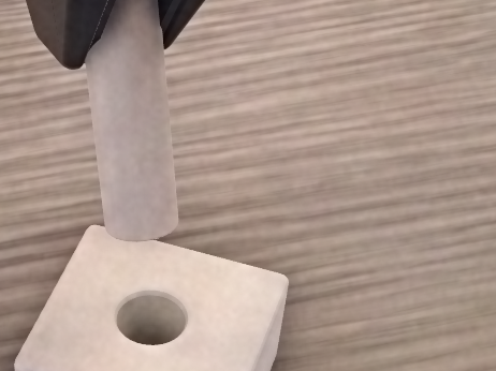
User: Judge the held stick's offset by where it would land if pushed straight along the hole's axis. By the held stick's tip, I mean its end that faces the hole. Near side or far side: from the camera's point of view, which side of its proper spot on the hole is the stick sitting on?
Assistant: Near side

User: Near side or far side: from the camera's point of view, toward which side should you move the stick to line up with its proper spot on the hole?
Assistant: Far side

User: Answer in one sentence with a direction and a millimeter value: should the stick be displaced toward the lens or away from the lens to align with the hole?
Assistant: It should be displaced 1.0 mm away from the lens.

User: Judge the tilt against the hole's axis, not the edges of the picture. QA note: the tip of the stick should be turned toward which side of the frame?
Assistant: Left

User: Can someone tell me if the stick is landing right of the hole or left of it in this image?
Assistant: It's landing left of it.

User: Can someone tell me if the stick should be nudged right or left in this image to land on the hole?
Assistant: It should be nudged right.

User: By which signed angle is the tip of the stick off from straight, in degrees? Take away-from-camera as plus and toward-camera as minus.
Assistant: -17°

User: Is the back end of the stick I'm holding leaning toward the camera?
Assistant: No.
